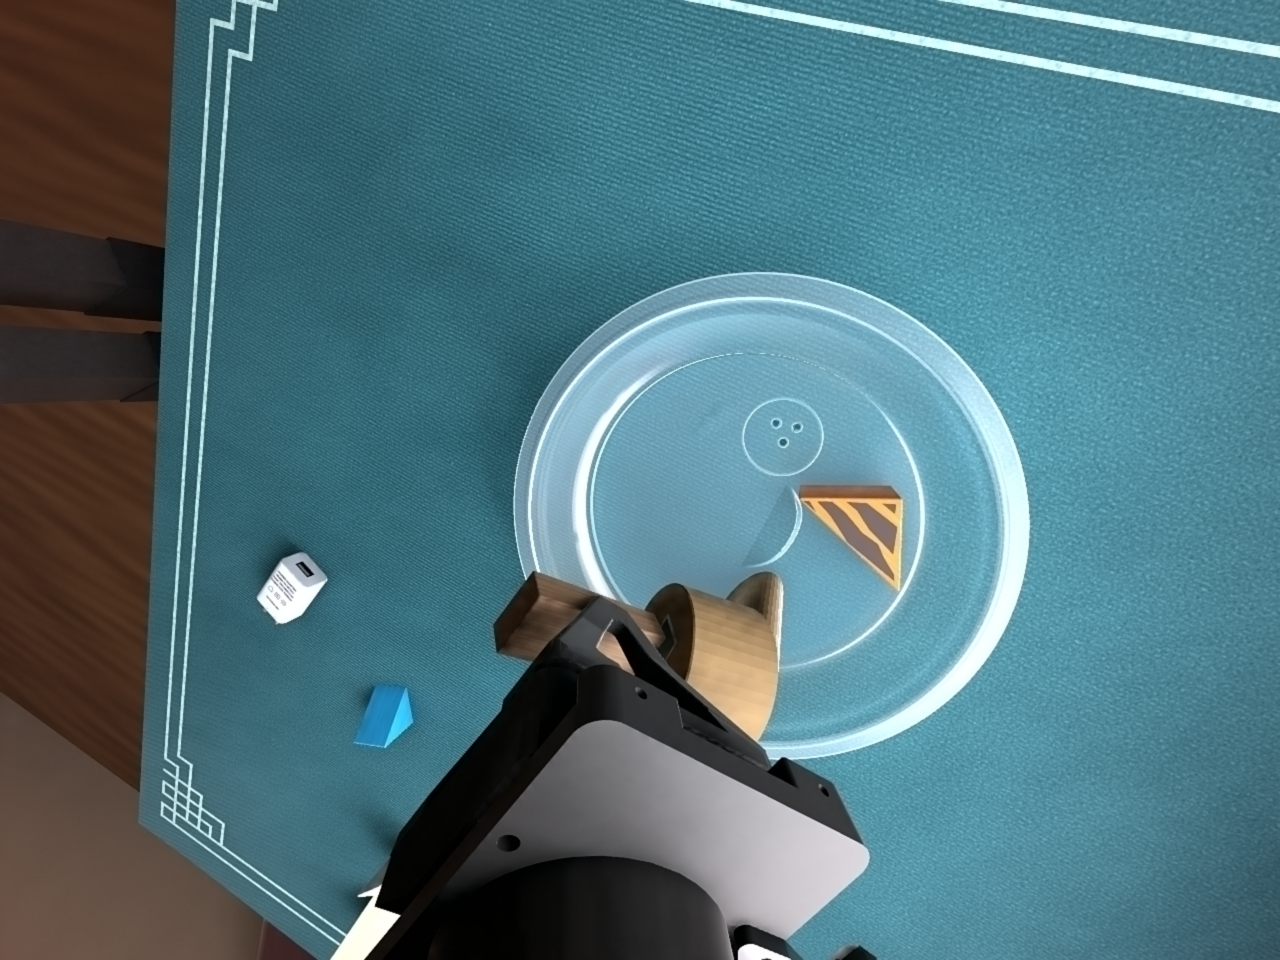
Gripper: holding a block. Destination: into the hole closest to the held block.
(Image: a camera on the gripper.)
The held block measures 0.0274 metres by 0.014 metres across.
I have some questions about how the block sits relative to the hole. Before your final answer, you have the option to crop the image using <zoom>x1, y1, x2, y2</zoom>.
<zoom>450, 480, 750, 780</zoom>
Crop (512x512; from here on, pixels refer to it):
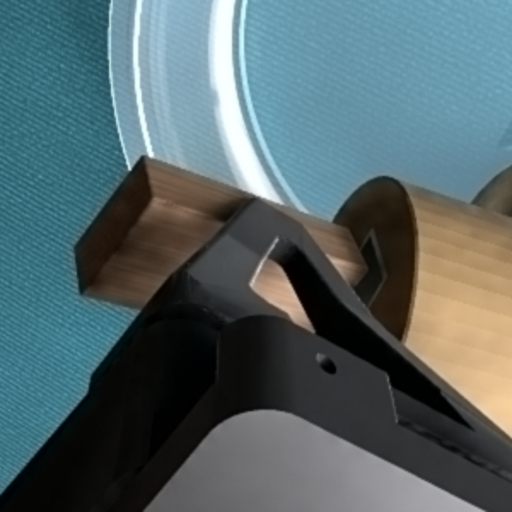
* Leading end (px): (325, 288)
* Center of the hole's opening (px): (349, 302)
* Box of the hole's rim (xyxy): [318, 234, 383, 373]
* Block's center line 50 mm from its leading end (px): (148, 235)
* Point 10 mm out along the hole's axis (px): (311, 292)
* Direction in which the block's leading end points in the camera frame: [0.73, 0.40, 0.54]
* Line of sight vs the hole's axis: 66°
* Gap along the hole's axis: 0.68 cm
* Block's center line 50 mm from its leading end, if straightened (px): (125, 231)
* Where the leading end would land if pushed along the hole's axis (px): (350, 296)
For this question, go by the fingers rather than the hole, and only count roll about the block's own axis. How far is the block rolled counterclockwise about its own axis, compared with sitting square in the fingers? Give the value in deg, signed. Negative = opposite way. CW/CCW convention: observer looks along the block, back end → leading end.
0
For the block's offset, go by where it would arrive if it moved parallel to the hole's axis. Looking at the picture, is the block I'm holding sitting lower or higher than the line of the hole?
higher
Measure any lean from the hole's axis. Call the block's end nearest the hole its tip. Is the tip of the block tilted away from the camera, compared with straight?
Yes
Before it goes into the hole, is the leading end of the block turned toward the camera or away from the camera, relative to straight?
away
